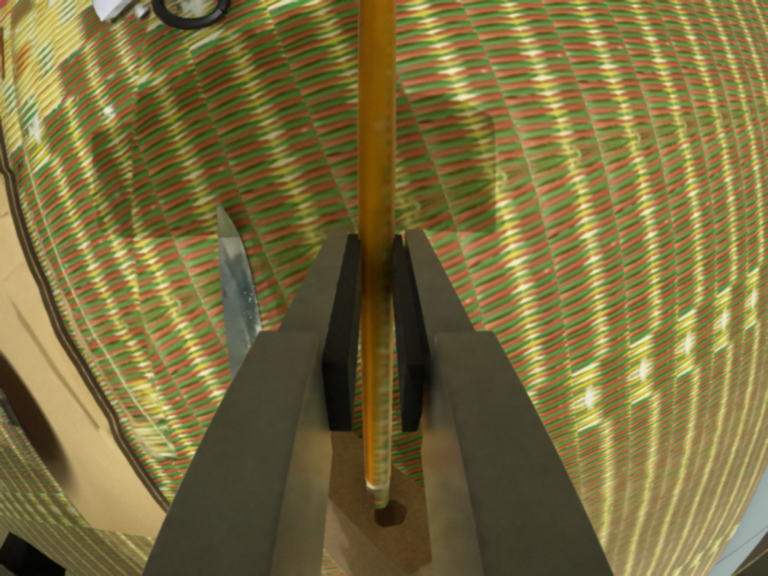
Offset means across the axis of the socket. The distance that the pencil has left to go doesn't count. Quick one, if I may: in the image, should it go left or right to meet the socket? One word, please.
right
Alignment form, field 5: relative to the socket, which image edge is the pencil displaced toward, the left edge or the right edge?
Left edge
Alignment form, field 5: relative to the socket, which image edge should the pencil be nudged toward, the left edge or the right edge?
Right edge
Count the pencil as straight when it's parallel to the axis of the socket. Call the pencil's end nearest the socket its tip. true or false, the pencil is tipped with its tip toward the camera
false
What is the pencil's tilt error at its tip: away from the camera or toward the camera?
The tip is off by 4° away from the camera.
